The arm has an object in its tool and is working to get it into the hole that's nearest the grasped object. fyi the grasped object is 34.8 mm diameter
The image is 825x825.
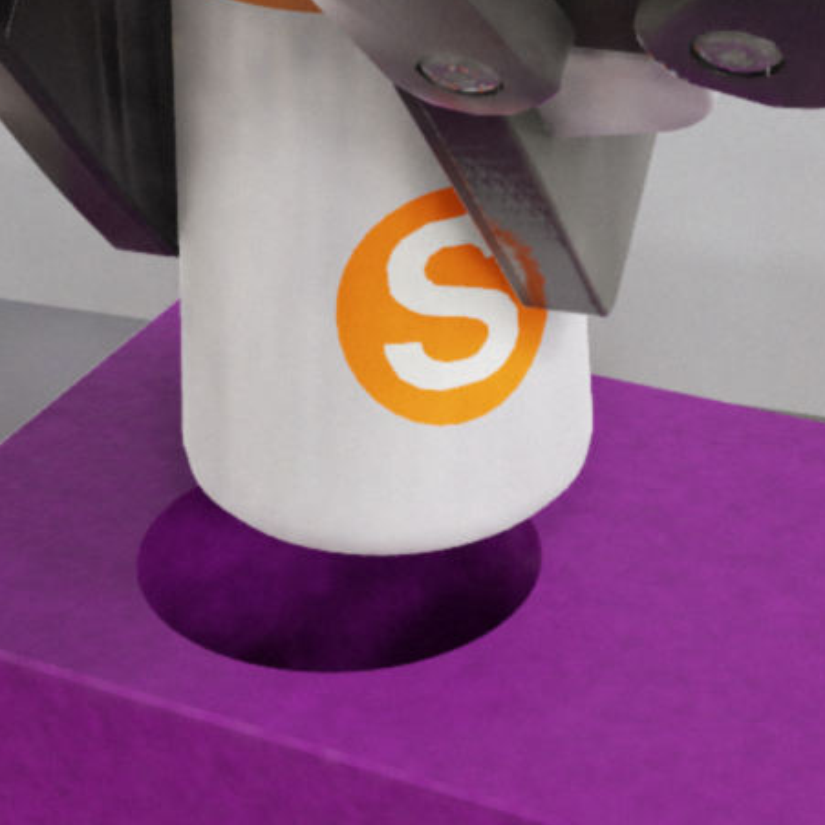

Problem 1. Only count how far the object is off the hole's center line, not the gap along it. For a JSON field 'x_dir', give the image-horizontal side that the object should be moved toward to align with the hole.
left
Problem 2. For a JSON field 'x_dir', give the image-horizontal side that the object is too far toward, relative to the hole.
right
